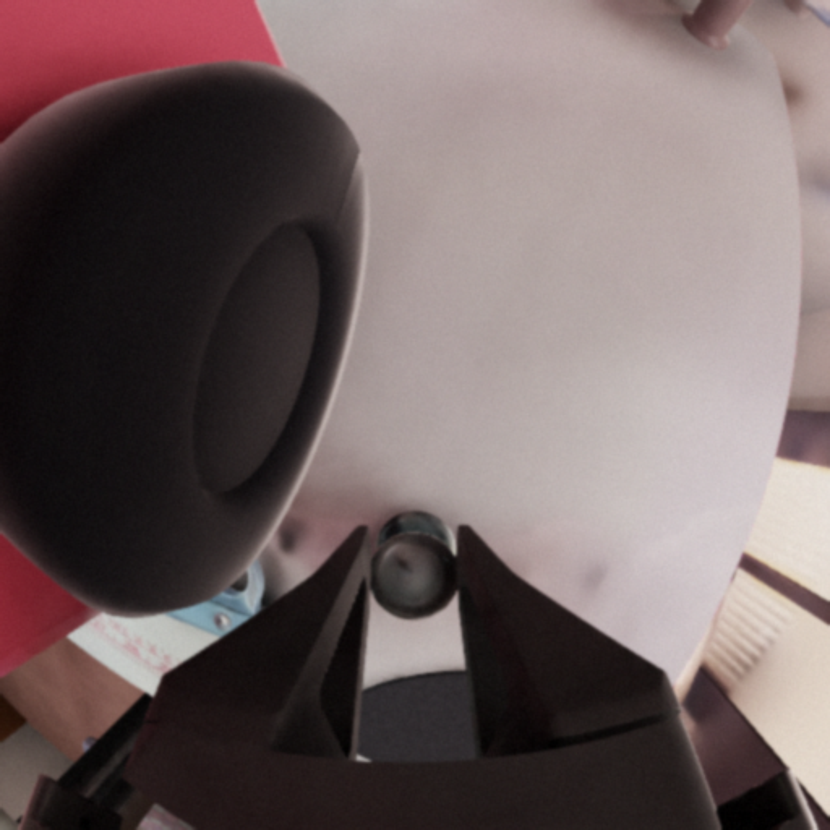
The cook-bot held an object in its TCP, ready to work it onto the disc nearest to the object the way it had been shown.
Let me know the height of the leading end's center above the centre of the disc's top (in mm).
29 mm
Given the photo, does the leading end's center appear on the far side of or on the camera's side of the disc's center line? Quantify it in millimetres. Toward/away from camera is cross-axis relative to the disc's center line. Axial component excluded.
camera's side, 4 mm
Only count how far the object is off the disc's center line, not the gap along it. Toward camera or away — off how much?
4 mm toward the camera.
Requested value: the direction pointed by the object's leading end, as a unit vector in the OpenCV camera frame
[0.01, 0.58, 0.82]
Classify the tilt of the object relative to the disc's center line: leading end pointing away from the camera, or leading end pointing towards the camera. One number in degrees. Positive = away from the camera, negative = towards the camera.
38
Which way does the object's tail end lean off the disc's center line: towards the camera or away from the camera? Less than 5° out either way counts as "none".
towards
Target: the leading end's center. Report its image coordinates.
x=413, y=576
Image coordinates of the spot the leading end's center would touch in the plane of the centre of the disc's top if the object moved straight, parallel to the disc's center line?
x=419, y=542
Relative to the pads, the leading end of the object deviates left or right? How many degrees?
Unclear from this view: somewhere between 11° left and 26° right. A closer look or another angle would help.
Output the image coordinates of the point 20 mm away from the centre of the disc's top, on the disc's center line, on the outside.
x=411, y=574
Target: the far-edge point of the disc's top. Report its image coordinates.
x=409, y=586
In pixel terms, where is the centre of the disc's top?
x=415, y=551
